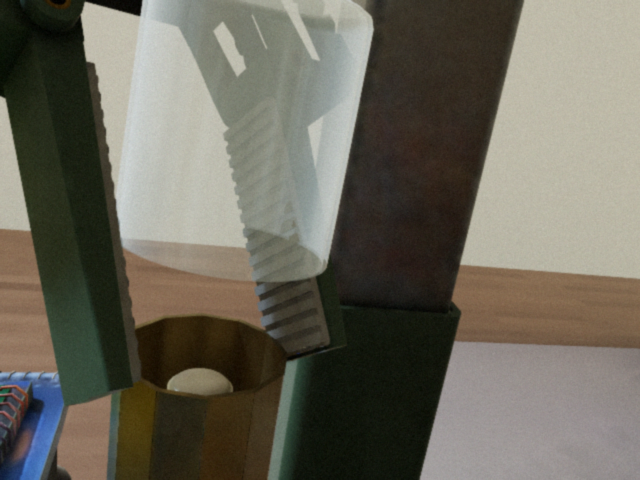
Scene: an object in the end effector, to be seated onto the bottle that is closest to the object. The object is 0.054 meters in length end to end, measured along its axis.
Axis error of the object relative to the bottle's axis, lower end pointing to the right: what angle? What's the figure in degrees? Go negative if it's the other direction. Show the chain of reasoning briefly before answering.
Lower end at (222, 246)
50 mm back along its center line: (261, 12)
If it were straight, that would be at (250, 8)
The difference has a component of 12.6 px to the right
At about 5.05 px/mm, that's 12.6 / 5.05 = 2.5 mm
Its tail end leans asin(2.5 / 50) = 3° that way, so its lower end points to the left
So: -3
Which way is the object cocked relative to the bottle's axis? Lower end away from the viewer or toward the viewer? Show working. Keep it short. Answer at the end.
If it were straight, the object would be seen about 71° from end-on
It's seen about 75° from end-on
Its tail end leans 75 - 71 = 4° away from the viewer, so its lower end points toward the viewer
So: toward
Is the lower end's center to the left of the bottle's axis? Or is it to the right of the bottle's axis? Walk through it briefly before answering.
Lower end at (222, 246), bottle at (204, 350)
Gap along the axis ≈ 28.0 mm
Pushed straight on, it lands at (210, 357)
Its miss has a component of 6.8 px to the right
Scale that way ≈ 4.24 px/mm
Offset = 6.8 / 4.24 = 1.6 mm
So: right
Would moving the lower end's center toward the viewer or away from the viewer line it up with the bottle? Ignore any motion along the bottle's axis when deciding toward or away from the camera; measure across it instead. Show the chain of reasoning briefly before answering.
Lower end at (222, 246), bottle at (204, 350)
Gap along the axis ≈ 28.0 mm
Pushed straight on, it lands at (210, 357)
Its miss has a component of 6.3 px toward the viewer
Scale that way ≈ 2.09 px/mm
Offset = 6.3 / 2.09 = 3.0 mm
So: away
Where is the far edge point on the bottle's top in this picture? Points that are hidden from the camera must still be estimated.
(208, 313)
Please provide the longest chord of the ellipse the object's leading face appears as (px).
218 px
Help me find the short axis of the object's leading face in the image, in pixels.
57 px
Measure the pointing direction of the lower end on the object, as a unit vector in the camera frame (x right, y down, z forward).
[-0.20, 0.95, 0.22]
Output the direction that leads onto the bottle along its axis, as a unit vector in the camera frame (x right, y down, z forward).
[-0.16, 0.94, 0.29]
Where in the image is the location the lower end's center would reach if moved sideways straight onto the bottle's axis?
(216, 241)
